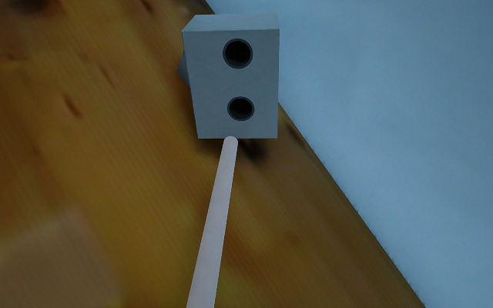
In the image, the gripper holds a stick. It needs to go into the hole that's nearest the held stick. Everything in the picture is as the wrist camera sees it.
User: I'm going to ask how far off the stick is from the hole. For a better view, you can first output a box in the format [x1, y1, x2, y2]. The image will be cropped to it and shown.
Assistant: [190, 80, 300, 190]
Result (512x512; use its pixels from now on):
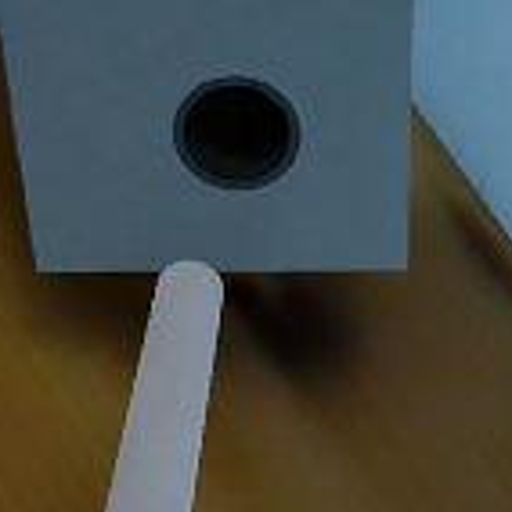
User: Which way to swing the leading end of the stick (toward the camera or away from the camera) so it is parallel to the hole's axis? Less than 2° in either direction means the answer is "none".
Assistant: toward
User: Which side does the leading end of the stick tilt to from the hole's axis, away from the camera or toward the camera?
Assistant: away
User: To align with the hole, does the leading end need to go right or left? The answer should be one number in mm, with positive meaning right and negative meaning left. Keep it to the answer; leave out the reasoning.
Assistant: 2
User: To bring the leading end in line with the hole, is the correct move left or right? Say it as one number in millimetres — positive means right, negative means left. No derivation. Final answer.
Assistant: 2
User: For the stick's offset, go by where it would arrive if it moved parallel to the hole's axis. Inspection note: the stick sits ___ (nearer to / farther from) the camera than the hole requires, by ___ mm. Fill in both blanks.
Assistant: Farther from, 5 mm
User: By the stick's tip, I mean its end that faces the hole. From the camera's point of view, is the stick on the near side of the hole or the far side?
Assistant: The far side.
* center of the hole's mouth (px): (236, 134)
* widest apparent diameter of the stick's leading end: 66 px
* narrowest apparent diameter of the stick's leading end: 56 px
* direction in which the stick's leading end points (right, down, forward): [0.05, -0.53, 0.85]
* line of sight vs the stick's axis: 30°
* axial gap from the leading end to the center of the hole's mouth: 27 mm
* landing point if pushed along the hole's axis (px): (211, 167)
